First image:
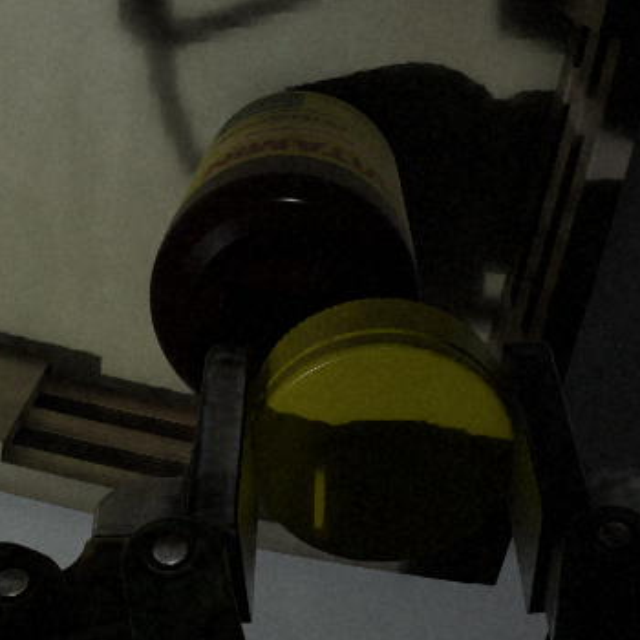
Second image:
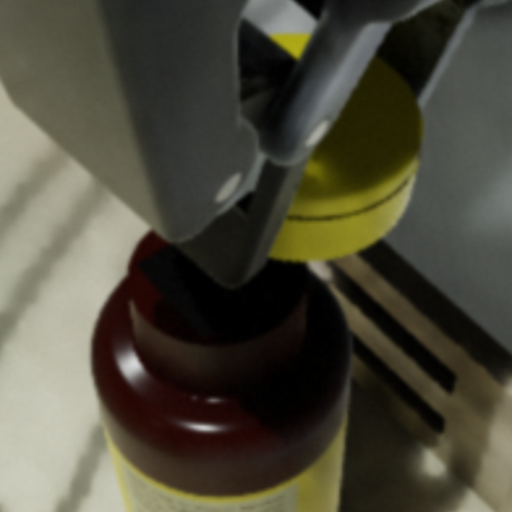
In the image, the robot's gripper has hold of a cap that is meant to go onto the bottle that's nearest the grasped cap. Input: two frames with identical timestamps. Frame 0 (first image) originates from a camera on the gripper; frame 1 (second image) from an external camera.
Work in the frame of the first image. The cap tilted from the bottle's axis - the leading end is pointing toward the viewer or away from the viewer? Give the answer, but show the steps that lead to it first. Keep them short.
Leading end at (379, 411)
10 mm back along its center line: (382, 446)
If it were straight, that would be at (382, 441)
The difference has a component of 4.9 px away from the viewer
At about 5.85 px/mm, that's 4.9 / 5.85 = 0.8 mm
Its rear end leans asin(0.8 / 10) = 5° that way, so its leading end points toward the viewer
=> toward

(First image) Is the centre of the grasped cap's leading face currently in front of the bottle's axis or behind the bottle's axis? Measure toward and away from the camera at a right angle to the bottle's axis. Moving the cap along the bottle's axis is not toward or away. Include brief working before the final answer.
The first image: leading end at (379, 411), bottle at (278, 351)
The second image: leading end at (296, 169), bottle at (217, 271)
Let g be the gap along the axis, d the offset away from the first image's camera, and s the offset to the right in the first image
s ≈ 16.5 mm
In the first image it looks 7.5 mm out along the axis: 0.41 g + 0.91 d - 0.1 s = 7.5
In the second image it looks 16.6 mm out along the axis: 0.65 g - 0.53 d + 0.54 s = 16.6
Solving: g = 14.6 mm, d = 3.5 mm
=> behind

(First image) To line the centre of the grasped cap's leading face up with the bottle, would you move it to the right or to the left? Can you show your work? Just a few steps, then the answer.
Leading end at (379, 411), bottle at (278, 351)
Gap along the axis ≈ 14.6 mm
Pushed straight on, it lands at (376, 372)
Its miss has a component of 98.7 px to the right
Scale that way ≈ 5.97 px/mm
Offset = 98.7 / 5.97 = 16.5 mm
=> left

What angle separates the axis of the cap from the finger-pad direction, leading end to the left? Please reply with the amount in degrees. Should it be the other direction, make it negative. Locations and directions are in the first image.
0

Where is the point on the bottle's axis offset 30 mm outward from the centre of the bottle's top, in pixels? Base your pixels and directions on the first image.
(268, 435)

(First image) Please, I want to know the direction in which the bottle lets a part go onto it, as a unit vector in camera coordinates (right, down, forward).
[-0.02, -0.21, 0.98]

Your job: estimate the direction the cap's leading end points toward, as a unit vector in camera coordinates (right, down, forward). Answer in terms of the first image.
[-0.02, -0.29, 0.96]

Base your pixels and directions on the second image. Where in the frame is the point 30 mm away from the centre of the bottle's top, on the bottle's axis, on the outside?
(213, 141)

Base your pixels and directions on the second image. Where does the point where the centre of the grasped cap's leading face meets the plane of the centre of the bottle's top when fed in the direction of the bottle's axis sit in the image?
(292, 228)

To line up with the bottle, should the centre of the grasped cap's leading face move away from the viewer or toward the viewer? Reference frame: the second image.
toward

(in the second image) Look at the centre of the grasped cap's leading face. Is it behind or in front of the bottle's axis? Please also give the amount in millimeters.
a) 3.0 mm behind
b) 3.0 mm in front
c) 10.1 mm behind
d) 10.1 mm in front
c

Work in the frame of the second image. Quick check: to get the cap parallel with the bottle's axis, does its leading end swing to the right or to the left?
right

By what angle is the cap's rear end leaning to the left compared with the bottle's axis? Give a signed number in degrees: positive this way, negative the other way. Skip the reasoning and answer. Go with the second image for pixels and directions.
-4
